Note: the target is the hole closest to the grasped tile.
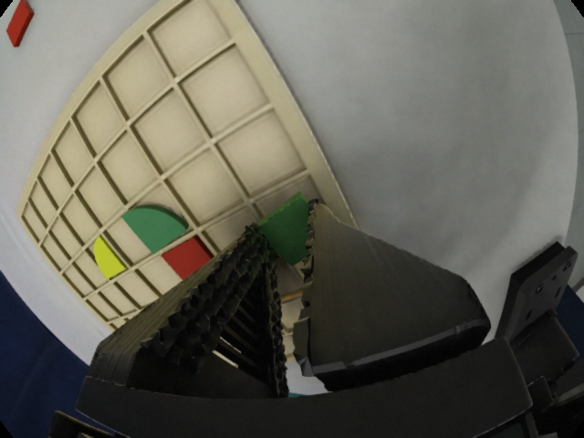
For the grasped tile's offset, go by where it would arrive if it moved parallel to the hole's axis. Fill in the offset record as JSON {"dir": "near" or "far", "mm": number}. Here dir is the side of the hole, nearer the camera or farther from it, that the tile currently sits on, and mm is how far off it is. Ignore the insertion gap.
{"dir": "far", "mm": 4}

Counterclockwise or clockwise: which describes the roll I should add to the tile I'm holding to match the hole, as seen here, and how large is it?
Clockwise, 12°.

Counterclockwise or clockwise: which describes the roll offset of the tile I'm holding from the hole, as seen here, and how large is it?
Counterclockwise, 12°.

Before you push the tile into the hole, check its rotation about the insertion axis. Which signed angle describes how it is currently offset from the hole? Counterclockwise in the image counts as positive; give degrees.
+12°

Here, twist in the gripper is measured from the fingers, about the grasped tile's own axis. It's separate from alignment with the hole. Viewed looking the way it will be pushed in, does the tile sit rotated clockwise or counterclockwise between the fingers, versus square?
counterclockwise

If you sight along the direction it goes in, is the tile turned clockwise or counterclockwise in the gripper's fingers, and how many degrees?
Counterclockwise, 18 degrees

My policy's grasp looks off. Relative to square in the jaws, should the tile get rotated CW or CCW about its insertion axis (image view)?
CW

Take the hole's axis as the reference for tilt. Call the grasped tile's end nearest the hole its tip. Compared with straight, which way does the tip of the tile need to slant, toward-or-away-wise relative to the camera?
Away from the camera

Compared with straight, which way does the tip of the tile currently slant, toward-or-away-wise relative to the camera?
Toward the camera

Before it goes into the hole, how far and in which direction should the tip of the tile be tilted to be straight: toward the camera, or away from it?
5° away from the camera
